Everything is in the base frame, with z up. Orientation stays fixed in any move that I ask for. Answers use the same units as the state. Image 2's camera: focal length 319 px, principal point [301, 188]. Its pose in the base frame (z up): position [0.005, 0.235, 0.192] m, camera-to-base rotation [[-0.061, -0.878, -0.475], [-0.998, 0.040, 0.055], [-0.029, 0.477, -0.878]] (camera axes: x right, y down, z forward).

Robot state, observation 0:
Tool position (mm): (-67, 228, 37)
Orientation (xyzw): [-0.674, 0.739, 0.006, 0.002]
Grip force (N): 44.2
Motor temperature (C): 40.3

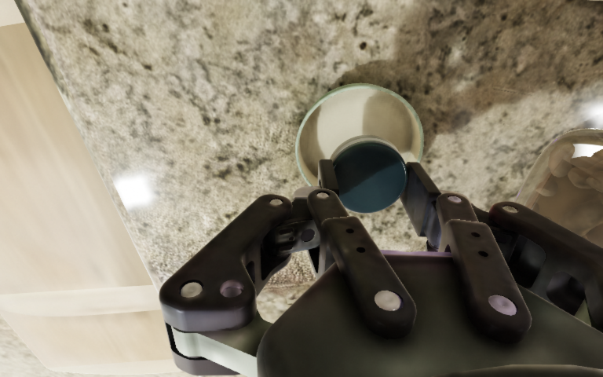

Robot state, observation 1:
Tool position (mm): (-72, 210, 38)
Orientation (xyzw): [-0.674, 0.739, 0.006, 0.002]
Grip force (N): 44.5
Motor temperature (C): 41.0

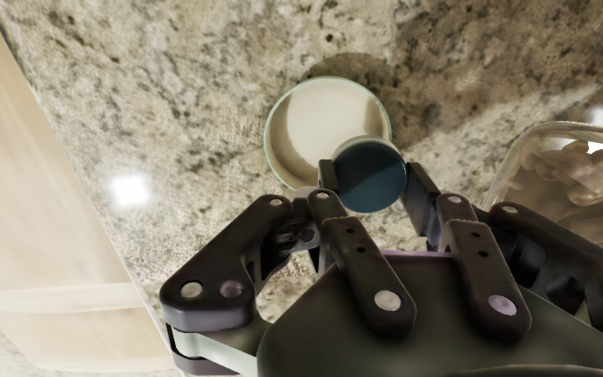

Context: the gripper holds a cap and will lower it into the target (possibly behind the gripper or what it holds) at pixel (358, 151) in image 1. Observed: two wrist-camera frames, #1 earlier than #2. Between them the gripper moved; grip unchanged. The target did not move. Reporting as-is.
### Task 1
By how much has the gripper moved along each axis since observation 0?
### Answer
(-5, -18, 1)

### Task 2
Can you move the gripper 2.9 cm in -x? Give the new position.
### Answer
(-101, 210, 38)

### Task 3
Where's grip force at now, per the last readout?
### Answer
44.5 N
